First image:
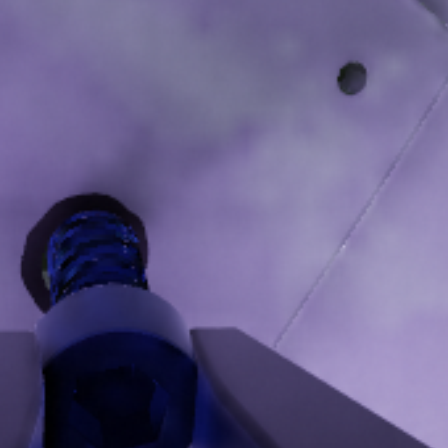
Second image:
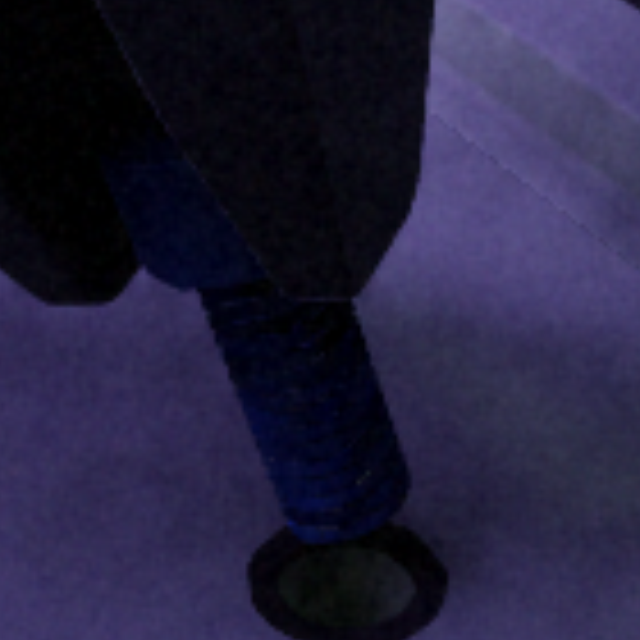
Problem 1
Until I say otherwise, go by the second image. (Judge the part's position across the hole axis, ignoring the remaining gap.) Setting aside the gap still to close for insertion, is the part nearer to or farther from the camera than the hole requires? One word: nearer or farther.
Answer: farther

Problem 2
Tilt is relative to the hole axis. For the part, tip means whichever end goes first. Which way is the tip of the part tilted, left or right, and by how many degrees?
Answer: Right, 18 degrees

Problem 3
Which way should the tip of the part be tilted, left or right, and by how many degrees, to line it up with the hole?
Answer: Left, 18 degrees
